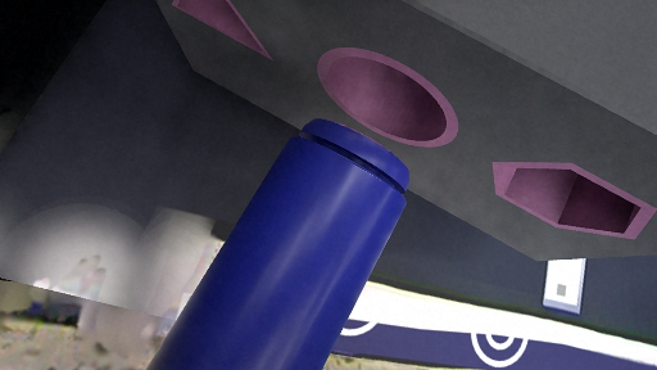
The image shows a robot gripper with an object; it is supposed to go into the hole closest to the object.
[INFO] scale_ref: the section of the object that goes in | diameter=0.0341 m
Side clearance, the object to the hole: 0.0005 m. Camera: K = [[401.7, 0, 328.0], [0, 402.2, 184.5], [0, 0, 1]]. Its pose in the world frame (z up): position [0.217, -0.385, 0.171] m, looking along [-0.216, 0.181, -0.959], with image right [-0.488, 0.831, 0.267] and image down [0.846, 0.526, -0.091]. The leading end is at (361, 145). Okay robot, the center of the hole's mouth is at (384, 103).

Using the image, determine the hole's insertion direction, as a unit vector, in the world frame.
[-1.00, 0.00, 0.00]
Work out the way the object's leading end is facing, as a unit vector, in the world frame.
[-0.99, -0.03, 0.13]
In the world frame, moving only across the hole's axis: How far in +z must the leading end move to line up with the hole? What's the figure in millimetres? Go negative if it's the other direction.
-5.3
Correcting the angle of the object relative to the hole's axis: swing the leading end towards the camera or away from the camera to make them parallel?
Away
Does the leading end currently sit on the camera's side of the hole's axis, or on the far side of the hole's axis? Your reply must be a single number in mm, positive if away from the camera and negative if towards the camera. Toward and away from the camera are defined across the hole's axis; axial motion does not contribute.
-5.3
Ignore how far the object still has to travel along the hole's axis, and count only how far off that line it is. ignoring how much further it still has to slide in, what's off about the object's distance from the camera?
it's too close
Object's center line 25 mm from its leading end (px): (311, 234)
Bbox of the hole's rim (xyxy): [327, 57, 446, 140]
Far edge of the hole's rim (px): (371, 125)
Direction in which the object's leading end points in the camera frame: [0.49, -0.87, 0.08]
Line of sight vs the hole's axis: 64°
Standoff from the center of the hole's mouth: 15.4 mm
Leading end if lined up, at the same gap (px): (356, 150)
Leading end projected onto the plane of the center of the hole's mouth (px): (390, 95)
